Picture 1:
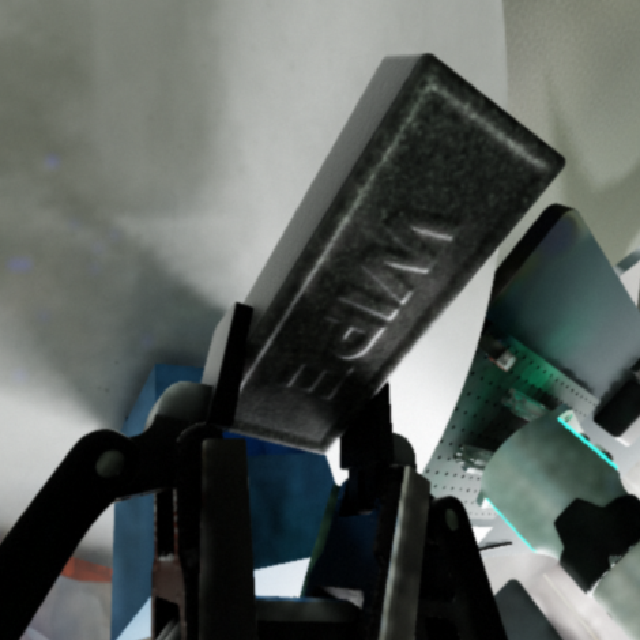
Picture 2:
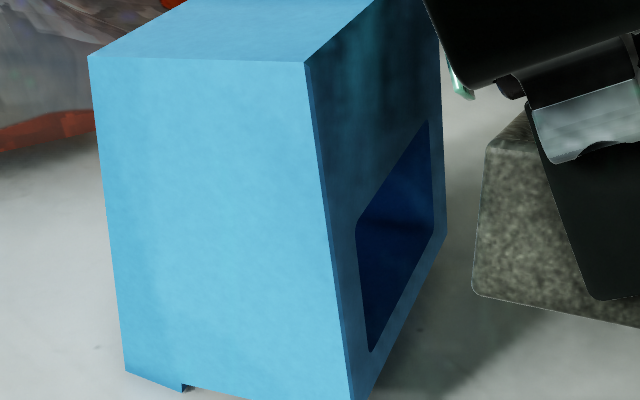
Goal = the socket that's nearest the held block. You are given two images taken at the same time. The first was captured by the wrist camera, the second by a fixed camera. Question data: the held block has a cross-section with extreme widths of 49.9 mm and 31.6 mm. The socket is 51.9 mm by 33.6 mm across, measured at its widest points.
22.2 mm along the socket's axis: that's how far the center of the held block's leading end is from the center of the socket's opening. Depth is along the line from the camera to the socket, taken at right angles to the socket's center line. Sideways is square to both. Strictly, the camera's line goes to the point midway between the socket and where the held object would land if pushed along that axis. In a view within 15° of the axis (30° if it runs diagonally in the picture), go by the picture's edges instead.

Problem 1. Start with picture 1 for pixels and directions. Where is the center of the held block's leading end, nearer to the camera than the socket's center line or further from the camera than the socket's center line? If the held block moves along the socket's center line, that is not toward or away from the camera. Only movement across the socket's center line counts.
Nearer
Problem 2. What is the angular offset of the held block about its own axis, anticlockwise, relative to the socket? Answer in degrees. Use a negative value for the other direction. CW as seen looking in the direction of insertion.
-14
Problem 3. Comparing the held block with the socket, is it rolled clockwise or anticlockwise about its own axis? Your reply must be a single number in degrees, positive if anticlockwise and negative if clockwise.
-14
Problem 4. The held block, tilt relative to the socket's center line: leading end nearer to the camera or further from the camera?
Nearer
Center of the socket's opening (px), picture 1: [247, 418]
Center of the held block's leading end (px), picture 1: [265, 408]
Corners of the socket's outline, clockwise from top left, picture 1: [186, 382], [288, 389], [307, 453], [192, 458]
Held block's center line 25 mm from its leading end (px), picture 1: [296, 362]
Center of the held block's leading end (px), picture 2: [502, 187]
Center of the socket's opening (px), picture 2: [400, 228]
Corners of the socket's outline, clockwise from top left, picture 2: [428, 115], [434, 230], [369, 357], [353, 226]
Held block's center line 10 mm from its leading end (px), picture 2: [549, 194]
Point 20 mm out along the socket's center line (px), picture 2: [487, 238]
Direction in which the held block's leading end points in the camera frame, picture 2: [-0.91, -0.16, 0.39]
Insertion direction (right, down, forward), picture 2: [-0.91, -0.10, 0.40]
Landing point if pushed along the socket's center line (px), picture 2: [404, 178]
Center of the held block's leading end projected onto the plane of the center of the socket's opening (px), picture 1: [241, 441]
